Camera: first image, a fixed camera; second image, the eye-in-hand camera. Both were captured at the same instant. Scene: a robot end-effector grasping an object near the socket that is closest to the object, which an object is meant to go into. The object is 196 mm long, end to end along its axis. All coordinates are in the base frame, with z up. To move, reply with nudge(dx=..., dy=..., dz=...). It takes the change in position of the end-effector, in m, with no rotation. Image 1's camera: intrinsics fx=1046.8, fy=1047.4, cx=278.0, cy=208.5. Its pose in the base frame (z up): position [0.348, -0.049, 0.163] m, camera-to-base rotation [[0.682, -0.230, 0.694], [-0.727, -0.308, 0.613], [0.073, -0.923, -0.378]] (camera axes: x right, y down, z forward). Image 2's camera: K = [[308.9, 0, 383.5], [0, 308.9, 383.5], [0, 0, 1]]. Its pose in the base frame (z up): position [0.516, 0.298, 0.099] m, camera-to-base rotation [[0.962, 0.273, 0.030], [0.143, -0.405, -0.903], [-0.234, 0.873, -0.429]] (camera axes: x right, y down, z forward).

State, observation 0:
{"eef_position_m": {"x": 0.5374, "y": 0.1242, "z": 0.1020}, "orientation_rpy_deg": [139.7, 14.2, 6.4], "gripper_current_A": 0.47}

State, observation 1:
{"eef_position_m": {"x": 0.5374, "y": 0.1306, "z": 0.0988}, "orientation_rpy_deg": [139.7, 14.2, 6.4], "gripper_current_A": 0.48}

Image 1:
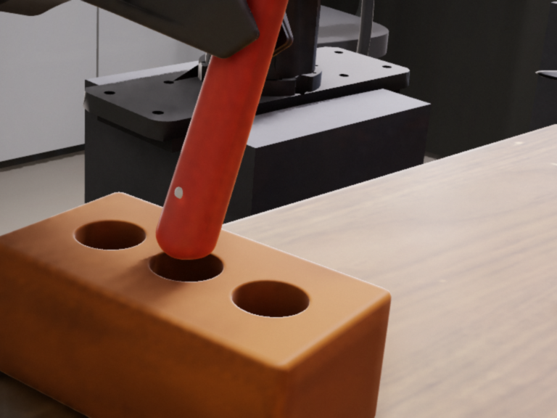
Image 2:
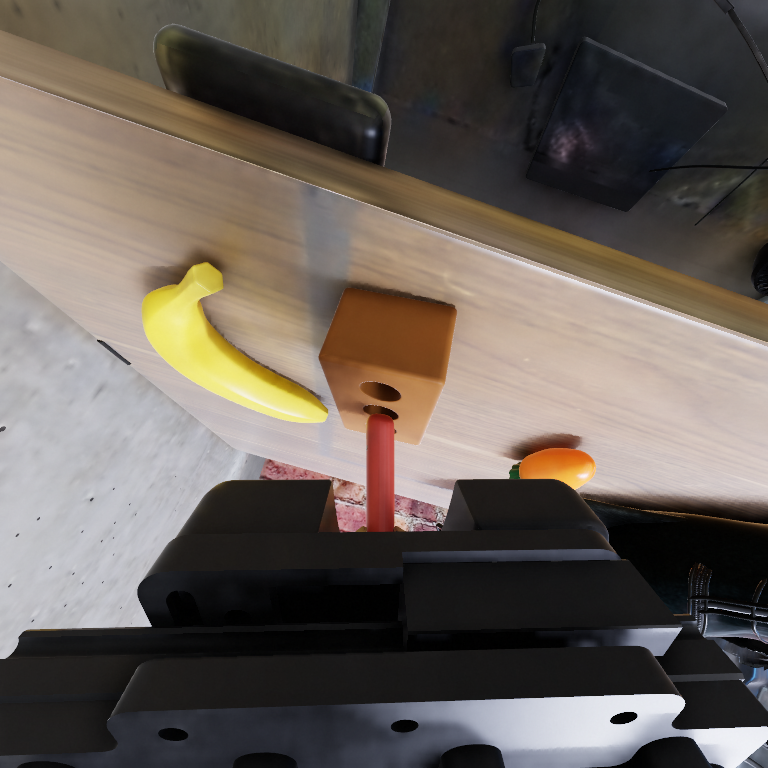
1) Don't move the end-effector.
nudge(dx=0.0000, dy=0.0000, dz=0.0000)
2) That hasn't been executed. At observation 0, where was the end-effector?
{"x": 0.5374, "y": 0.1242, "z": 0.1020}
